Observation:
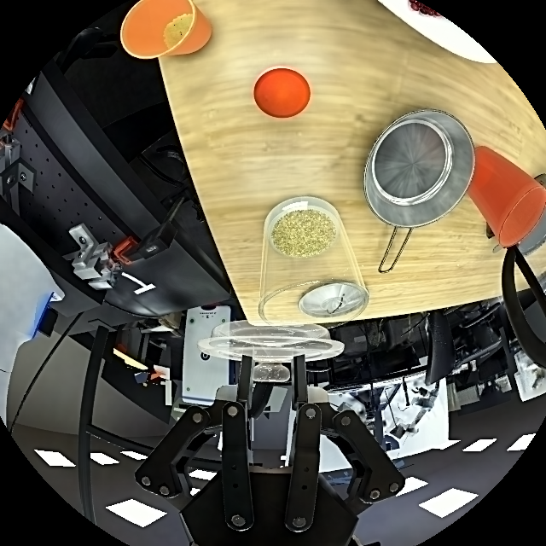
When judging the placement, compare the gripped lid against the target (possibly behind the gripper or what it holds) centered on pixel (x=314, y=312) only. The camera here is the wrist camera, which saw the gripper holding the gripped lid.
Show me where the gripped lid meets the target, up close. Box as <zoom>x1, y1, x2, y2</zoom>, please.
<zoom>130, 170, 470, 510</zoom>
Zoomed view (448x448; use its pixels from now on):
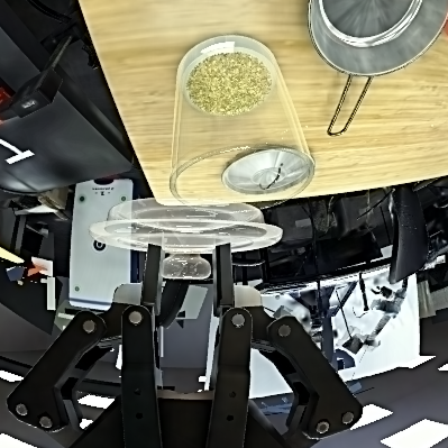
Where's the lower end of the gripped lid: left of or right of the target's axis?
left
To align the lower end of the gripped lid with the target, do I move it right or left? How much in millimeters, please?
right, 31.7 mm
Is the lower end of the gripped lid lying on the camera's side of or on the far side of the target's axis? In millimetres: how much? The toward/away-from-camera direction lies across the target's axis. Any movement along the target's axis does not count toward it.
camera's side, 18.3 mm
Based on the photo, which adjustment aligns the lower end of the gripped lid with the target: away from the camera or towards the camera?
away
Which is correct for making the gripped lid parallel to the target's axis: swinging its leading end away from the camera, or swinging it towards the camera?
away
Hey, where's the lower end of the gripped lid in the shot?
(185, 216)
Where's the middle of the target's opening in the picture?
(243, 187)
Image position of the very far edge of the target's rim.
(239, 211)
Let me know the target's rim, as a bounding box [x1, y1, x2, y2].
[174, 150, 310, 211]
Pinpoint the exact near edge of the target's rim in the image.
(247, 149)
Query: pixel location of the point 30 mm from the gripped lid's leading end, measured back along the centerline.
(184, 276)
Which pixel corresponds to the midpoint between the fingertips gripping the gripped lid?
(188, 241)
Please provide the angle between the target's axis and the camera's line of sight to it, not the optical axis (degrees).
65 deg
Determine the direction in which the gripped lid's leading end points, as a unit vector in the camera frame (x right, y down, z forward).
[0.02, -0.88, 0.48]
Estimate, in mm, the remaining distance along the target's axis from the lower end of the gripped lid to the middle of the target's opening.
22.6 mm
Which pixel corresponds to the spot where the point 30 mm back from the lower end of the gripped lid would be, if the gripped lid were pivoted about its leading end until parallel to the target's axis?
(186, 276)
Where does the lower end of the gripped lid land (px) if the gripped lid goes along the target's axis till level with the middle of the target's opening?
(185, 176)
